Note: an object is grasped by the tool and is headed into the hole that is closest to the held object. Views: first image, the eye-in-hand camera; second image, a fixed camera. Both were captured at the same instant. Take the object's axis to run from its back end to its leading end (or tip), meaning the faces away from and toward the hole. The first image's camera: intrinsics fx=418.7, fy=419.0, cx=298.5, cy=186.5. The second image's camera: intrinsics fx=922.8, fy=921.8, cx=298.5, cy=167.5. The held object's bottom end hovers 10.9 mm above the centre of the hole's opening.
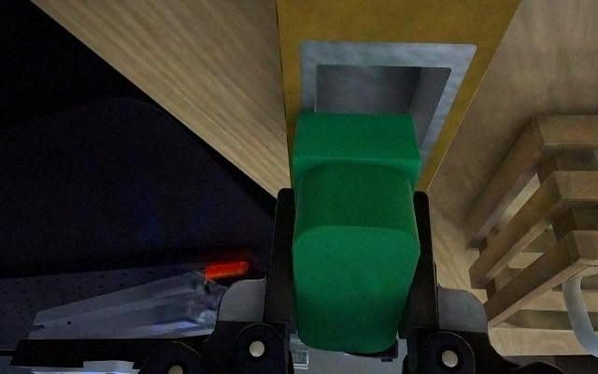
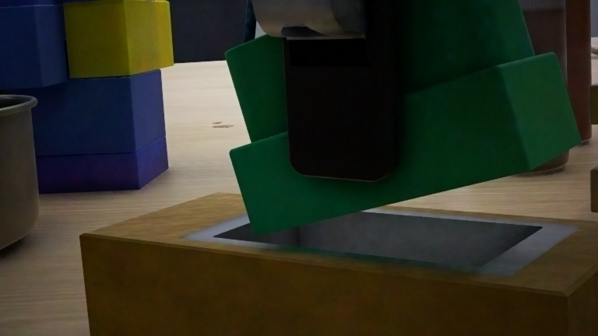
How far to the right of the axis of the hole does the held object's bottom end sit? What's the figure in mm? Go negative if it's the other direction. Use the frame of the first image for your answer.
-6.0
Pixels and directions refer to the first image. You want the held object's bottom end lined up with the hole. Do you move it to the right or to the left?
Right
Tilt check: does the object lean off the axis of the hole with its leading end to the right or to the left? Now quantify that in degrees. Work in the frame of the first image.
Left, 0.8 degrees
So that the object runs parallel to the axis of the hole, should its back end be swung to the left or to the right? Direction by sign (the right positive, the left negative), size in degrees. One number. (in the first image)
-0.8
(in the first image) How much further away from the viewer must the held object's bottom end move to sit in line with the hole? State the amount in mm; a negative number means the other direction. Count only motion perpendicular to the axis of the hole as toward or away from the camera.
-12.2
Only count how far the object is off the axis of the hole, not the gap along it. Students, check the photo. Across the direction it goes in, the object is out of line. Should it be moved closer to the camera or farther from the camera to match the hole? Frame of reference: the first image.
Closer
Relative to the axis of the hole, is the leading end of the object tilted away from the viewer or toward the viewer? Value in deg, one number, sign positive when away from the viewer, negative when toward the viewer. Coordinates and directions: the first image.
15.4
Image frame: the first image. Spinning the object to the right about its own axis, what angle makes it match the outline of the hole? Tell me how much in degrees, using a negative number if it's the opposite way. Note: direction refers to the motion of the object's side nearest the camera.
1.4
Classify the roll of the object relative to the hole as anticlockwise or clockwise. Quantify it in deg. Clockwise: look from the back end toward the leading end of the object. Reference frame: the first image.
Anticlockwise, 1.4 degrees
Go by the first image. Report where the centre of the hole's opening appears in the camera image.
[367, 144]
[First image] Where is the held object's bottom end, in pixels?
[349, 194]
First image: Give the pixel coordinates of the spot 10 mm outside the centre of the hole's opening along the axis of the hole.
[368, 171]
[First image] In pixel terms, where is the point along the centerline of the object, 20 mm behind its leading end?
[349, 243]
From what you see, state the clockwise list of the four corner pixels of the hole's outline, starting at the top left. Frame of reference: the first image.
[314, 64], [452, 67], [401, 196], [313, 192]
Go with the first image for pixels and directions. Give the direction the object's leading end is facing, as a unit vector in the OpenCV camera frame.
[0.08, -0.71, 0.70]
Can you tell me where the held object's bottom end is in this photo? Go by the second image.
[413, 190]
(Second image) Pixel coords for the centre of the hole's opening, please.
[373, 231]
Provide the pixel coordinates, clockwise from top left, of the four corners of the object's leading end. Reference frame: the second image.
[252, 236], [329, 205], [583, 141], [529, 171]
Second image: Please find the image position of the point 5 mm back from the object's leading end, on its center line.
[406, 167]
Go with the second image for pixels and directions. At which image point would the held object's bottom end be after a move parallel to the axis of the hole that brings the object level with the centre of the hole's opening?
[415, 242]
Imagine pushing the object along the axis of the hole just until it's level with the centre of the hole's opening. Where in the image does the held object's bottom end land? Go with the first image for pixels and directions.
[349, 165]
